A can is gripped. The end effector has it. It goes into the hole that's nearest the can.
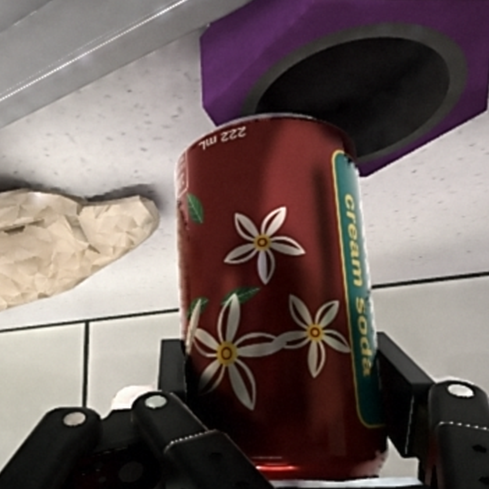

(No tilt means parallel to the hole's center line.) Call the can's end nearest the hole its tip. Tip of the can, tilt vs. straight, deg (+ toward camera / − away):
6°

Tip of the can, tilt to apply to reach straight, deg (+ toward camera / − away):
-6°

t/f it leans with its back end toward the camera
false

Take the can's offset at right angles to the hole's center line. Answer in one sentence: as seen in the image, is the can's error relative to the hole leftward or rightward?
Its error is leftward.

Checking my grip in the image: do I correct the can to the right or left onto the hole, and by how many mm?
Right, 28 mm
